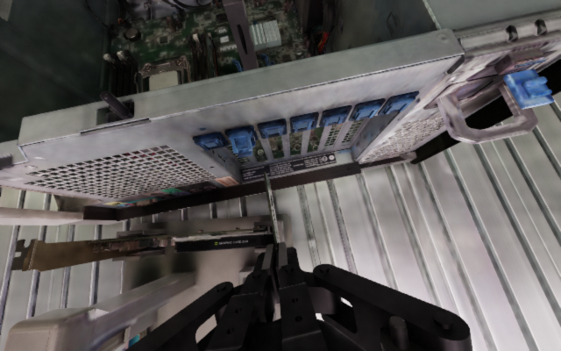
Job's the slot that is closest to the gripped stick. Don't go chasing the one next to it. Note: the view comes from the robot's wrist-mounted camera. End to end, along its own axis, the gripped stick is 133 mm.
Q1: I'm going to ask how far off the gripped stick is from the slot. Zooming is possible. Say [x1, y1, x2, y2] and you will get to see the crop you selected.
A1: [100, 0, 450, 350]
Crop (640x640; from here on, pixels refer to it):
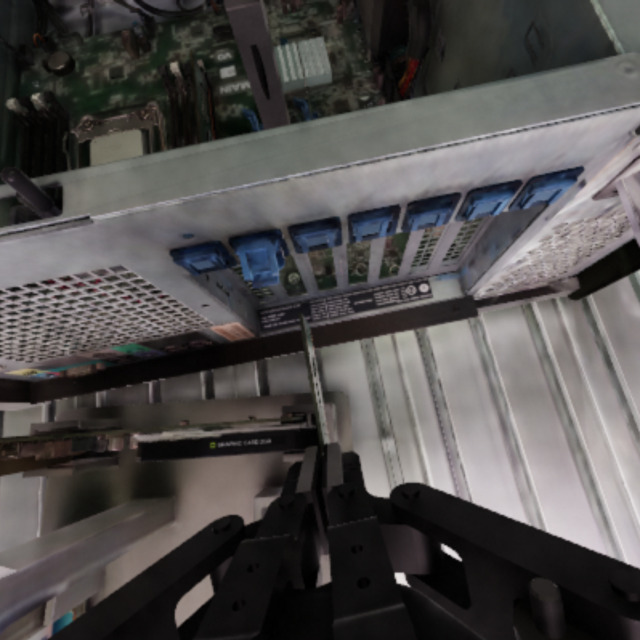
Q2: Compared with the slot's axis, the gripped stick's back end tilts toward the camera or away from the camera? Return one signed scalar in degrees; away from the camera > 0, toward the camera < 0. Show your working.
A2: If it were straight, the gripped stick would be seen about 74° from end-on
It's seen about 75° from end-on
Its back end leans 75 - 74 = 1° away from the camera, so its leading end points toward the camera
Answer: 1
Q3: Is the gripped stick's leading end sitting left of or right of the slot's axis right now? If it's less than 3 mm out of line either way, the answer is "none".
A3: none
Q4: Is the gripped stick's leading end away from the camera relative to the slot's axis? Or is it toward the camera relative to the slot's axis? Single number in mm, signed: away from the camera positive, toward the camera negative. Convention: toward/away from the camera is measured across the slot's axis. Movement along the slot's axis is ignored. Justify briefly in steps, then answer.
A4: Leading end at (304, 320), slot at (261, 74)
Gap along the axis ≈ 133.6 mm
Pushed straight in, it lands at (267, 105)
Its miss has a component of 31.5 px away from the camera
Scale that way ≈ 1.63 px/mm
Offset = 31.5 / 1.63 = 19.3 mm
Answer: 19.3
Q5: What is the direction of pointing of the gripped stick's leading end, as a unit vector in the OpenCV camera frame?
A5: [-0.18, -0.95, 0.24]
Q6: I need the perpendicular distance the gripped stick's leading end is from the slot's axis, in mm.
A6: 19.4 mm
